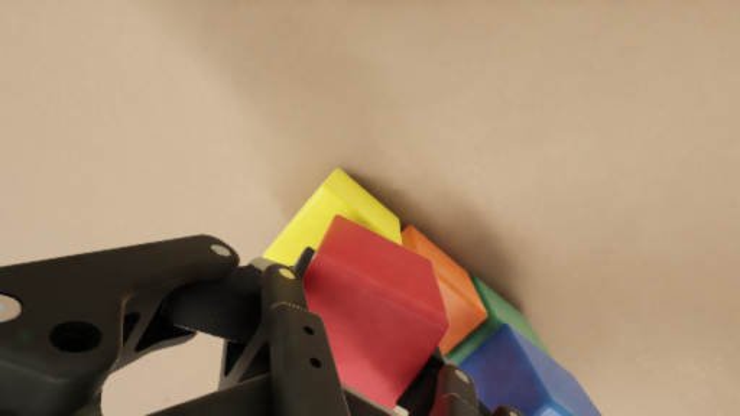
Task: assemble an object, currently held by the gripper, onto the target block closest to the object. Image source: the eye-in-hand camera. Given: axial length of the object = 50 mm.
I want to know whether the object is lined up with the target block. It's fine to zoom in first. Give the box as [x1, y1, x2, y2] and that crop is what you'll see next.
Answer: [220, 30, 570, 380]
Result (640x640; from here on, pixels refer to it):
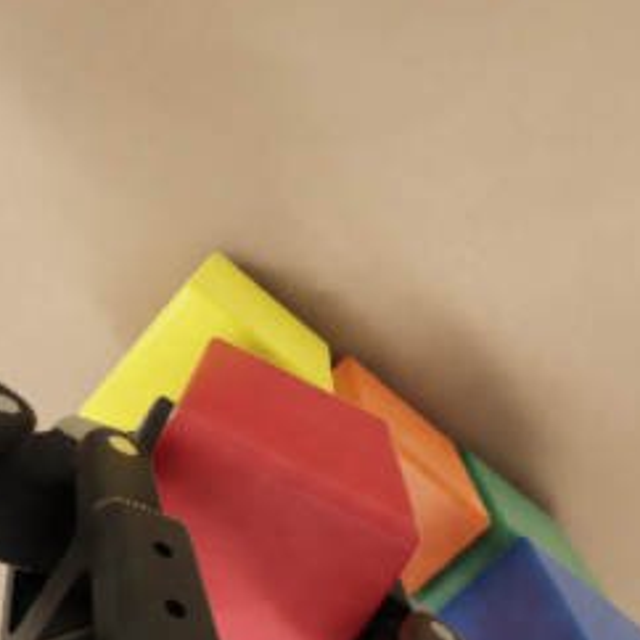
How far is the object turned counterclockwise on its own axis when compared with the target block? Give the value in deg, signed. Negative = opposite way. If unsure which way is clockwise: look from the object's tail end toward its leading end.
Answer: 14
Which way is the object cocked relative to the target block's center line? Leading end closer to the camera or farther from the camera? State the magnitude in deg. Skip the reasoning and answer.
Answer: 0°
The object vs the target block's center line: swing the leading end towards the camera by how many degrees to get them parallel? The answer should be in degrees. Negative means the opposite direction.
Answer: 0
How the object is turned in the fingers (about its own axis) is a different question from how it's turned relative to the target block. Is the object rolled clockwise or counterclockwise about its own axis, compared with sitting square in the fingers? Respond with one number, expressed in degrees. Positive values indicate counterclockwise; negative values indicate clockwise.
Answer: 6
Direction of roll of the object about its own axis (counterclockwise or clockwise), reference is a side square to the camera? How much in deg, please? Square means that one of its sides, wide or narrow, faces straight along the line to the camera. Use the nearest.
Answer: 19° clockwise
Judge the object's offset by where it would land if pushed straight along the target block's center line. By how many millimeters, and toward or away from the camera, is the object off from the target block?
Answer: 5.9 mm away from the camera.
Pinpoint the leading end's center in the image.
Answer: [258, 456]
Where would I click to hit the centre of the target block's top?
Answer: [204, 409]
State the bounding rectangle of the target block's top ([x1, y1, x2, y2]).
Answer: [75, 279, 336, 526]
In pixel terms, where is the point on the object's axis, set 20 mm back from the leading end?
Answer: [251, 498]
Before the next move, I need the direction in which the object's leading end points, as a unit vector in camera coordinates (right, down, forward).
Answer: [0.05, -0.27, 0.96]
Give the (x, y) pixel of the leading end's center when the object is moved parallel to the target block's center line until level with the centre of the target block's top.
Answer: [259, 445]
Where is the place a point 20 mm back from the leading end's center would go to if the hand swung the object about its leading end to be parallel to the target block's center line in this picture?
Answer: [251, 497]
